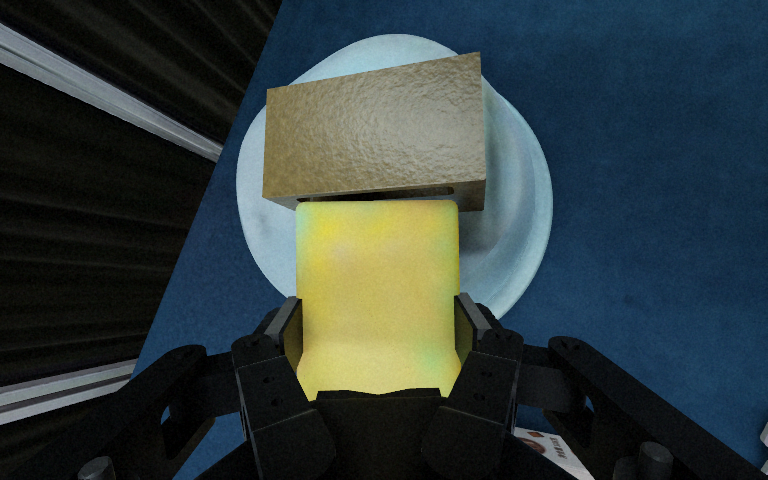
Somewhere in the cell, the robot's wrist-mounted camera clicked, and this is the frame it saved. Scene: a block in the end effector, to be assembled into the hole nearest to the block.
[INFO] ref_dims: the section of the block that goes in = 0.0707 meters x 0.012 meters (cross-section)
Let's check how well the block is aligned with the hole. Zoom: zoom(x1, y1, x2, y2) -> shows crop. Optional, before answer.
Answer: zoom(180, 80, 580, 480)
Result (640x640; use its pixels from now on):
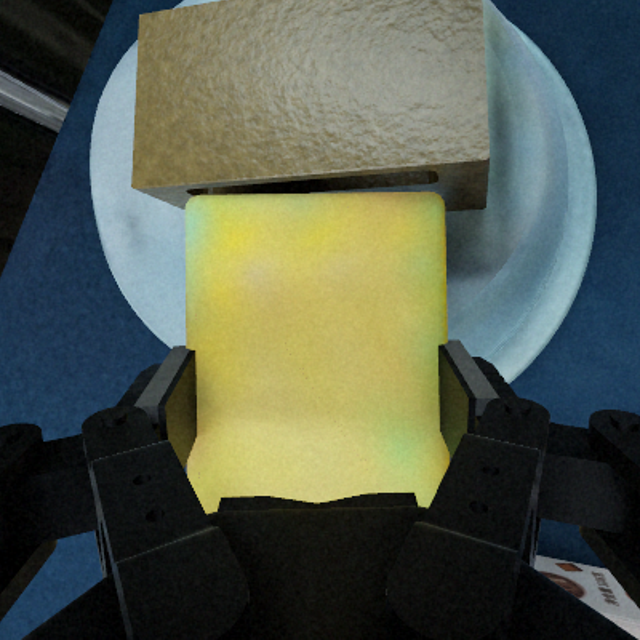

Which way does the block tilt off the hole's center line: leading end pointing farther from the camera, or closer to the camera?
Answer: Closer

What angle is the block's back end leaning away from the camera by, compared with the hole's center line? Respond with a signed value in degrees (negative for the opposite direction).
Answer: 8

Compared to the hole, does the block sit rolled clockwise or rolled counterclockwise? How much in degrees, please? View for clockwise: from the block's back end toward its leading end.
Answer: 16 deg clockwise

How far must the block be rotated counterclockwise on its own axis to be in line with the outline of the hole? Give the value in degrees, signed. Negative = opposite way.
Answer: 16

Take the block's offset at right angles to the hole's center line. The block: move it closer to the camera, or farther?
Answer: Farther
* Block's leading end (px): (315, 193)
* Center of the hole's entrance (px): (308, 186)
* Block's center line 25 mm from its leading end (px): (316, 284)
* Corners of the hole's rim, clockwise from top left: (181, 189), (436, 169), (439, 183), (203, 200)
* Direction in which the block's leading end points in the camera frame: [-0.01, -1.00, 0.01]
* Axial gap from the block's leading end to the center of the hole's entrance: 0.3 cm
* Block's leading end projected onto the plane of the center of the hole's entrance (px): (315, 183)
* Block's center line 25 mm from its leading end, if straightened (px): (316, 284)
